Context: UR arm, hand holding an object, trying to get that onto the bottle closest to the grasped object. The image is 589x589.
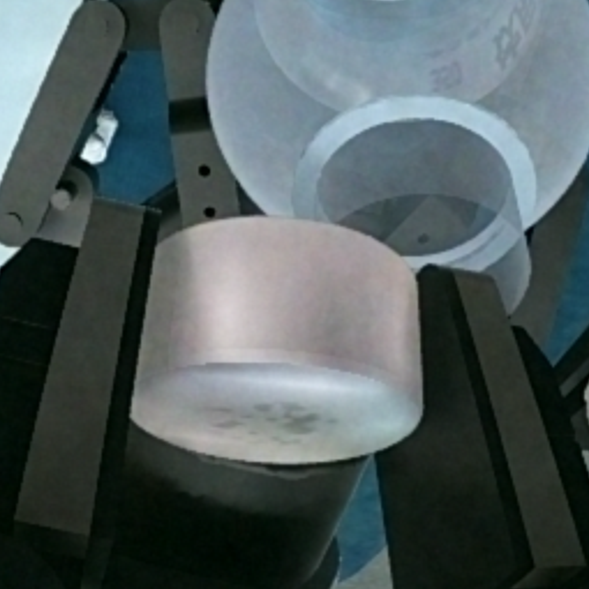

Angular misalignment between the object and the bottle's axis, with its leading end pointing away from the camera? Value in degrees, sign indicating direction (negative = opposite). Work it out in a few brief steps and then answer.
Leading end at [277, 293]
10 mm back along its center line: [272, 378]
If it were straight, that would be at [267, 365]
The difference has a component of 15.2 px away from the camera
At about 6.04 px/mm, that's 15.2 / 6.04 = 2.5 mm
Its back end leans asin(2.5 / 10) = 14° that way, so its leading end points towards the camera
=> -14
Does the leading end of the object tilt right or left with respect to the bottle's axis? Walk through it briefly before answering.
Leading end at [277, 293]
10 mm back along its center line: [272, 378]
If it were straight, that would be at [267, 365]
The difference has a component of 3.8 px right
At about 9.95 px/mm, that's 3.8 / 9.95 = 0.4 mm
Its back end leans asin(0.4 / 10) = 2° that way, so its leading end points left
=> left
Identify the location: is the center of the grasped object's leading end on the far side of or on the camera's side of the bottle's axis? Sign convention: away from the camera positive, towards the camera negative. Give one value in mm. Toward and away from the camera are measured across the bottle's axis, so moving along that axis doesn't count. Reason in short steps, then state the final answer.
Leading end at [277, 293], bottle at [414, 202]
Gap along the axis ≈ 17.2 mm
Pushed straight on, it lands at [290, 193]
Its miss has a component of 5.3 px towards the camera
Scale that way ≈ 6.2 px/mm
Offset = 5.3 / 6.2 = 0.9 mm
=> -0.9
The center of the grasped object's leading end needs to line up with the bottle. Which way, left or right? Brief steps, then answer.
Leading end at [277, 293], bottle at [414, 202]
Gap along the axis ≈ 17.2 mm
Pushed straight on, it lands at [290, 193]
Its miss has a component of 124.5 px left
Scale that way ≈ 8.03 px/mm
Offset = 124.5 / 8.03 = 15.5 mm
=> right
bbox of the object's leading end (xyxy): [139, 214, 416, 350]
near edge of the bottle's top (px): [424, 95]
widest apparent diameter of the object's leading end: 278 px
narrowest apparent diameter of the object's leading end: 135 px
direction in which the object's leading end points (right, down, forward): [0.04, -0.77, 0.64]
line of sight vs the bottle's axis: 40 degrees
